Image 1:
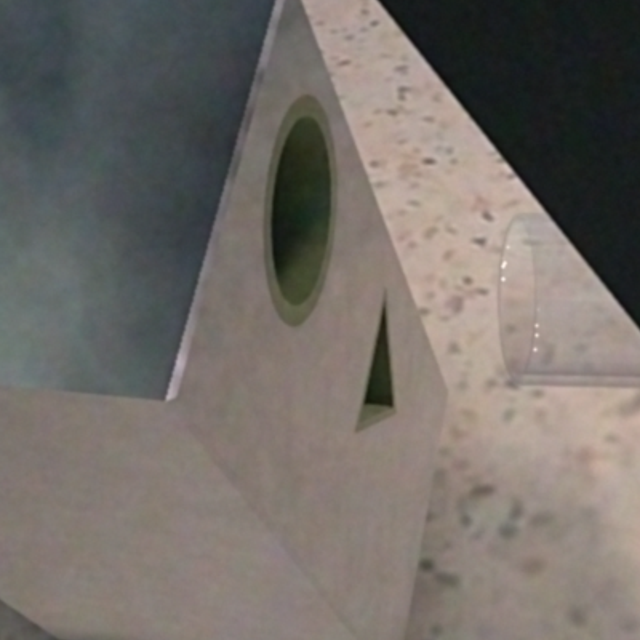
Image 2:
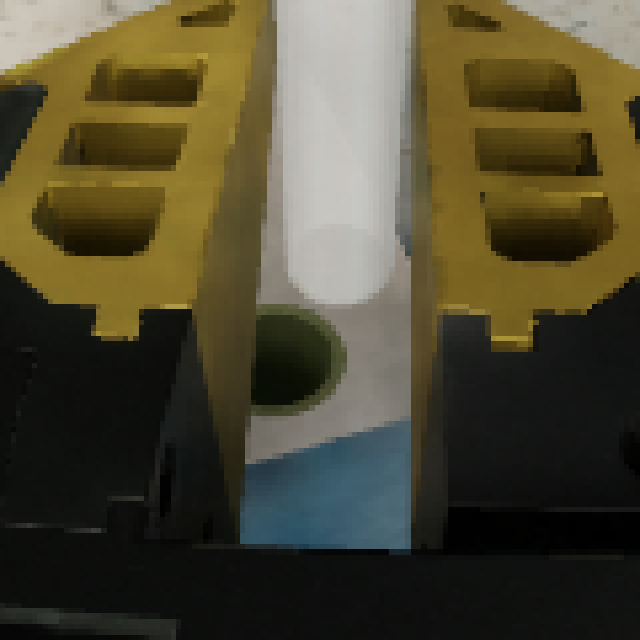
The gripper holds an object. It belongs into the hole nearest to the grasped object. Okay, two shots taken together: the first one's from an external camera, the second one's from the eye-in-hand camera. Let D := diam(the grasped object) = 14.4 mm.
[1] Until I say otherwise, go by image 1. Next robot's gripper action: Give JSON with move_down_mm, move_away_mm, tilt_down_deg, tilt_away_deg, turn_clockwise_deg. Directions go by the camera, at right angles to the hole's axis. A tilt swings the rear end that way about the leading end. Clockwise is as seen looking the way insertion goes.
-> {"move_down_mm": -6.3, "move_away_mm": 7.0, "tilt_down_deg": 4, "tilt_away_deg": 4, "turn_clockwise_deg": 0}
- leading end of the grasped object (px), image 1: [517, 299]
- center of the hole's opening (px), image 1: [302, 211]
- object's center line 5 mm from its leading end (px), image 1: [576, 299]
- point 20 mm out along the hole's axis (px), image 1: [518, 225]
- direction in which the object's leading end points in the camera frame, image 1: [-0.96, 0.00, 0.27]
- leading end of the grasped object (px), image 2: [339, 263]
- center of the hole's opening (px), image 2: [274, 358]
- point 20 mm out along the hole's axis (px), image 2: [270, 270]
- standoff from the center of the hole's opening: 21.6 mm
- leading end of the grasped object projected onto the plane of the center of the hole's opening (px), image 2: [338, 359]
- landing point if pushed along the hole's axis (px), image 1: [272, 279]
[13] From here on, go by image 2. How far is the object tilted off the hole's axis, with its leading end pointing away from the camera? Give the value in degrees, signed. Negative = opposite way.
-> 5
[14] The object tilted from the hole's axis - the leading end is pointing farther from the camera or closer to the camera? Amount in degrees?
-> farther, 5°
